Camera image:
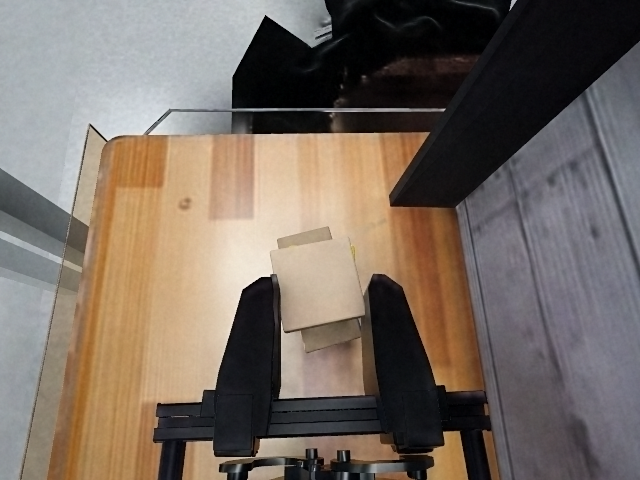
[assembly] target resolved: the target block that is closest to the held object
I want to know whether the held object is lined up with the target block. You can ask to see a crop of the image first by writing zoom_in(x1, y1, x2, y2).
zoom_in(230, 200, 420, 390)
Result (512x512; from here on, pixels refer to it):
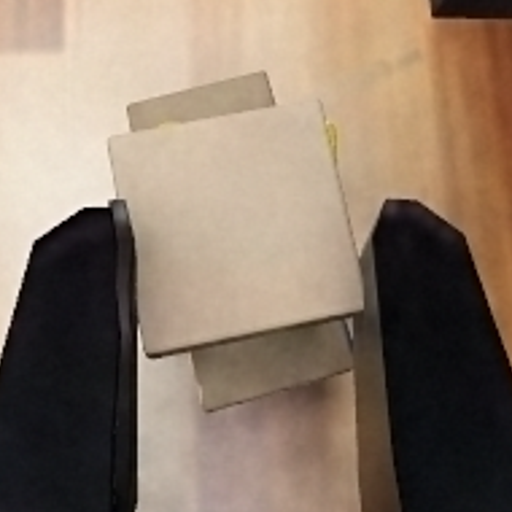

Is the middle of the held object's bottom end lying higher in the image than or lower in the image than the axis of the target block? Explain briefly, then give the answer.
Leading end at (230, 237), target block at (249, 203)
Gap along the axis ≈ 13.7 mm
Pushed straight on, it lands at (226, 253)
Its miss has a component of 50.5 px down in the image
Scale that way ≈ 6.26 px/mm
Offset = 50.5 / 6.26 = 8.1 mm
Answer: Lower

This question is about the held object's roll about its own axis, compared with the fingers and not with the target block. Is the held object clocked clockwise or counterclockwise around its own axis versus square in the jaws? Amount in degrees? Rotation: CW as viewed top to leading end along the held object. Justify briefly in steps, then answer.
Across its leading end, its midline runs from (128, 257) to (330, 218)
Square in the fingers, that would run from (127, 238) to (332, 237)
So it's rolled about 11° counterclockwise
Answer: Counterclockwise, 11°

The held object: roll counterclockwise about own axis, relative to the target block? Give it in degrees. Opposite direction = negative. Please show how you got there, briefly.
Across its leading end, its midline runs from (128, 257) to (330, 218)
Matched to the target block, that would run from (127, 238) to (332, 236)
So it's rolled about 11° counterclockwise
Answer: 11
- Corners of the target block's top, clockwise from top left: (157, 120), (336, 119), (345, 289), (156, 292)
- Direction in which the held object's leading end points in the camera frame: [-0.07, 0.28, 0.96]
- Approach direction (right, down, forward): [-0.06, 0.30, 0.95]
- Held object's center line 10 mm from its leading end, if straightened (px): (234, 224)
